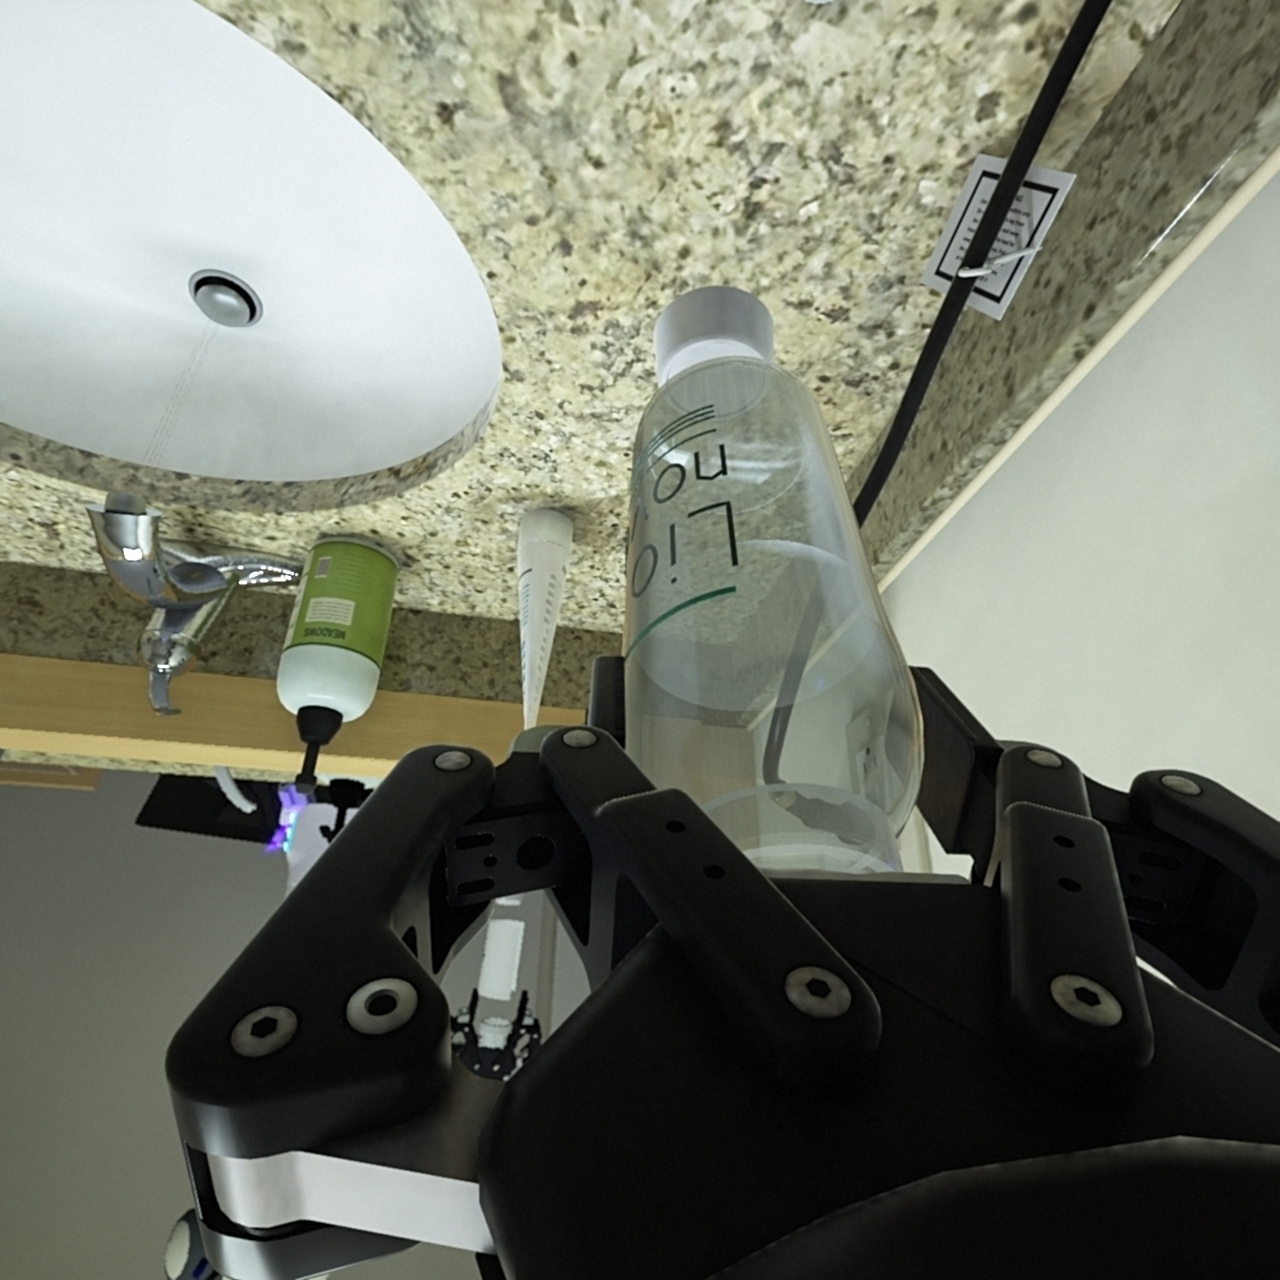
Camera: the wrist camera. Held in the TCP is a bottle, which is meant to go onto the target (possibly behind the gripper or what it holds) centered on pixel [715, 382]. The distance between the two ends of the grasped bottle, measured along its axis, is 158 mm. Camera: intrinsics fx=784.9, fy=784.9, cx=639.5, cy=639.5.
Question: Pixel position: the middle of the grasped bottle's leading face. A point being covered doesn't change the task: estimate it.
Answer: [728, 440]
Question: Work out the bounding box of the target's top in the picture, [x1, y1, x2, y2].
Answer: [660, 338, 771, 422]
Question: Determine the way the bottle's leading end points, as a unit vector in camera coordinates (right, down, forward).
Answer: [0.01, -0.72, 0.69]
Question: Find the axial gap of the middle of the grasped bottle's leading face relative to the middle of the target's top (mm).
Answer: 14.4 mm
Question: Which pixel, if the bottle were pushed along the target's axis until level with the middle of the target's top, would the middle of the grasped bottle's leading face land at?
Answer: [726, 404]
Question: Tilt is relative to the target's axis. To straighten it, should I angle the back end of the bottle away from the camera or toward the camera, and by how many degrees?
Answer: Away from the camera, 15.6 degrees
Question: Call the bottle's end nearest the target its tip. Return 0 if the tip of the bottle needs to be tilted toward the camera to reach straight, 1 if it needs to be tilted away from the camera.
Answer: 0
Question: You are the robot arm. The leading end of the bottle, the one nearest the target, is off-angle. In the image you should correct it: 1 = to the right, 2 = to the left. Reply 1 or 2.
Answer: 1
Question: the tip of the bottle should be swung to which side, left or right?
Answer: right
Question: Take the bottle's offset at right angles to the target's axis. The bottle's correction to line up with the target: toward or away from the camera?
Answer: Toward
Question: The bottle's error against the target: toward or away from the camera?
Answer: Away
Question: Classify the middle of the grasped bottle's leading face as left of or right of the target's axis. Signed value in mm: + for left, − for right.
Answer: -3.1
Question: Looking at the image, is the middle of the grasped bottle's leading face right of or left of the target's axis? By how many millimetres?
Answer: right, 3.1 mm
